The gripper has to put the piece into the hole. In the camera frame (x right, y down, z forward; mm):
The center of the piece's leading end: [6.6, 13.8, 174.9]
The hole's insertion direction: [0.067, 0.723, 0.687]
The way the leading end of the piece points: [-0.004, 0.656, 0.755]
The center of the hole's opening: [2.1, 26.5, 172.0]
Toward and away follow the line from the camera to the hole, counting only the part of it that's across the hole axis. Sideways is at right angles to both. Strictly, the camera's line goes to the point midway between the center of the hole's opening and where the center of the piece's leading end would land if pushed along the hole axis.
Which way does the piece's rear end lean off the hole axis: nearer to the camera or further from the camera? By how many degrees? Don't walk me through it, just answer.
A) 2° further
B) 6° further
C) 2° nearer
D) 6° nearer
D
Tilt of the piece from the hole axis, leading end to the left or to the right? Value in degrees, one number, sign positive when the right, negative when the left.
-4
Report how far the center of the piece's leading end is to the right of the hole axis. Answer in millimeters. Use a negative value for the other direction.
+5.5
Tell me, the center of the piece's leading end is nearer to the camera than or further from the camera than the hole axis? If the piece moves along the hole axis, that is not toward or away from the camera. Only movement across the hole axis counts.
further
